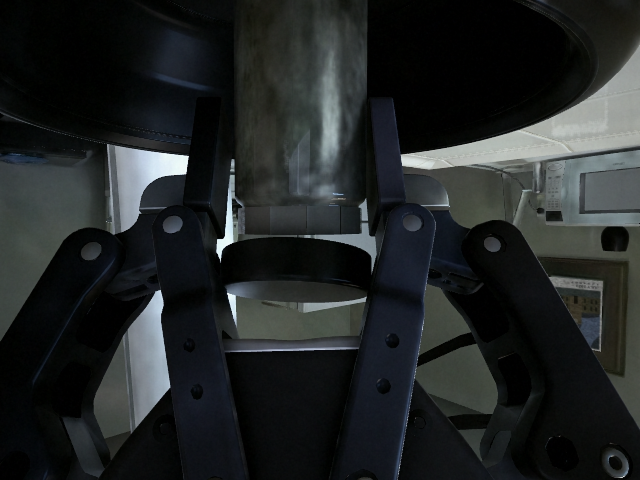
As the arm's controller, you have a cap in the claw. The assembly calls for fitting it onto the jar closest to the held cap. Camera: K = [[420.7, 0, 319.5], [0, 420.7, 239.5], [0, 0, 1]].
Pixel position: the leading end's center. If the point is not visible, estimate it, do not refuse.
(297, 256)

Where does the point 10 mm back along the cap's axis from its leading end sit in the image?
(295, 289)

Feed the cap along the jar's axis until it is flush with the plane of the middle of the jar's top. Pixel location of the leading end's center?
(297, 233)

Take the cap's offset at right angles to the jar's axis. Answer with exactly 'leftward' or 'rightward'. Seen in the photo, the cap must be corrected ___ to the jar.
rightward

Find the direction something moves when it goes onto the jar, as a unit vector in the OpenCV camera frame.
[0.00, -1.00, -0.04]

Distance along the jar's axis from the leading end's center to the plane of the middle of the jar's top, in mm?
7 mm

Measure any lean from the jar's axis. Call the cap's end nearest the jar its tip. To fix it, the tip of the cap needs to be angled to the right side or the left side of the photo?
It needs to be angled to the left side.

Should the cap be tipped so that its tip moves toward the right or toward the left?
Its tip should move toward the left.

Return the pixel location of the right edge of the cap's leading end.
(370, 259)

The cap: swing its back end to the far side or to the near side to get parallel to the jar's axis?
Far side

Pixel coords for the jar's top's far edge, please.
(300, 232)

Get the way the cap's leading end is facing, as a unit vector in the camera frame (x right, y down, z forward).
[0.03, -0.96, 0.27]

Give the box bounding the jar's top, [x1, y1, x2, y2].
[239, 232, 361, 235]

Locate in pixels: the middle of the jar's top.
(300, 233)
